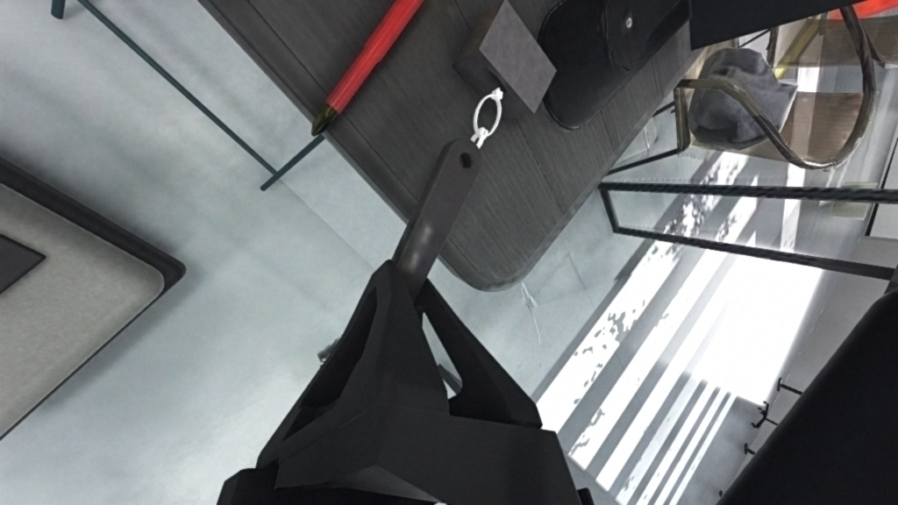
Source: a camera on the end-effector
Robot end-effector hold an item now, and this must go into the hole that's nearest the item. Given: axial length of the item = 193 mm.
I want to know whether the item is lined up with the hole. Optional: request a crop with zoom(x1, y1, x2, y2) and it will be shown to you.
zoom(450, 30, 570, 150)
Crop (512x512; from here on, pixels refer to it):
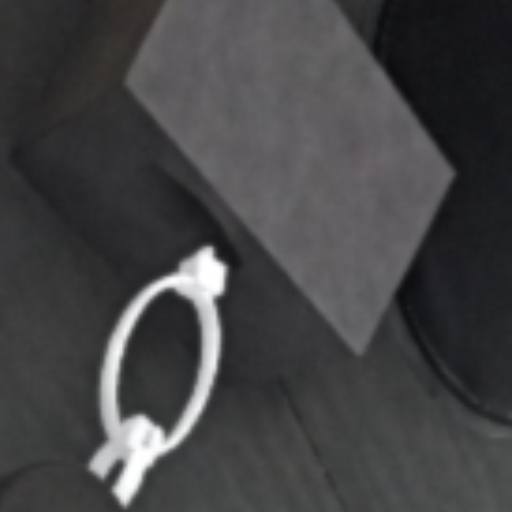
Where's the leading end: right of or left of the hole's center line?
Right
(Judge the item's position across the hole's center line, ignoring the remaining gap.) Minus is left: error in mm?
5 mm
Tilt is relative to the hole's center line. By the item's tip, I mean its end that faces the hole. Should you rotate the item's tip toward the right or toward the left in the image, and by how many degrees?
Toward the right, 2°
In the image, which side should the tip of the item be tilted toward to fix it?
Right
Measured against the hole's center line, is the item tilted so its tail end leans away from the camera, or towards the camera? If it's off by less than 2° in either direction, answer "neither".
Towards
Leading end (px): [212, 255]
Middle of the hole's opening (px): [190, 219]
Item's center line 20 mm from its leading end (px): [149, 390]
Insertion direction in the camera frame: [0.46, -0.89, 0.03]
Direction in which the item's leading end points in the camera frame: [0.41, -0.90, 0.11]
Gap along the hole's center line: 3 mm
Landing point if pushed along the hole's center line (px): [222, 236]
